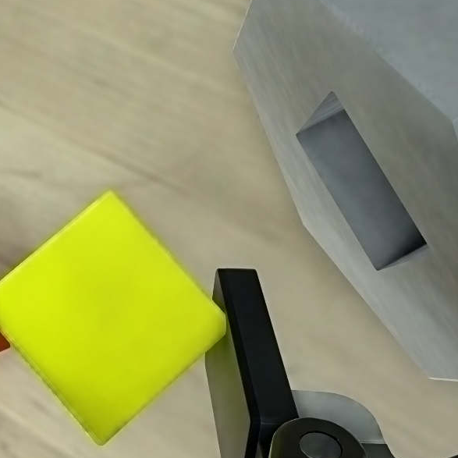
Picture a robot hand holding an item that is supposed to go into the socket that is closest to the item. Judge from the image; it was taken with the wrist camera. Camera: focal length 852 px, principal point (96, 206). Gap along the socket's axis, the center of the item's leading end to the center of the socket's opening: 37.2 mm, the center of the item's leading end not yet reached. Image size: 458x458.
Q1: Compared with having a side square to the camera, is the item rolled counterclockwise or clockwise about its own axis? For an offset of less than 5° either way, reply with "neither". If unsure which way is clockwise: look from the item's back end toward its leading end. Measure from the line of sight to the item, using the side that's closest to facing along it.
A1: neither
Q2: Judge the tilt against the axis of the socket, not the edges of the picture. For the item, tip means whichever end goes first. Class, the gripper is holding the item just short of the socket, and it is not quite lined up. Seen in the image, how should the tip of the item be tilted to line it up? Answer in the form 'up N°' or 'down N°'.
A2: down 12°
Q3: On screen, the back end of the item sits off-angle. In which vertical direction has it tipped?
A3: Down
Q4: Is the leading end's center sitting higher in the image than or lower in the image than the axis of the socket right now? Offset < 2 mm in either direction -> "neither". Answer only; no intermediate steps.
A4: Higher
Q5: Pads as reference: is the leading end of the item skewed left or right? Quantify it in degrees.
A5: Right, 48°
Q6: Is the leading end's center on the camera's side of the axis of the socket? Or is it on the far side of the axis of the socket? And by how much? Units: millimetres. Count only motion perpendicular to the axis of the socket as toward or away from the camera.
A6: Far side, 1.7 mm
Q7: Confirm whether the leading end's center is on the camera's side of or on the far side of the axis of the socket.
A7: Far side
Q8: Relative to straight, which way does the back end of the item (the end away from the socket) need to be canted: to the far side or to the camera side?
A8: Far side
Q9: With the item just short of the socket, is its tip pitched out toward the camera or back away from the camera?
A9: Back away from the camera
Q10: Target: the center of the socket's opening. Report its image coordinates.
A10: (356, 187)
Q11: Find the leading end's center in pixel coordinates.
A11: (163, 270)
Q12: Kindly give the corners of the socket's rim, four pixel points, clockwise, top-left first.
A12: (332, 89), (433, 253), (376, 271), (295, 135)
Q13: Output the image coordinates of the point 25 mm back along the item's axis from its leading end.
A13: (56, 364)
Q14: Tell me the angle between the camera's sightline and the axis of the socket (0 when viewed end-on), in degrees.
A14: 71°
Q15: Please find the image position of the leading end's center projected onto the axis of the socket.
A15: (173, 287)
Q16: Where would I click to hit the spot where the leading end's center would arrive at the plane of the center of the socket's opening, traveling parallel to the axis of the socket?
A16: (343, 172)
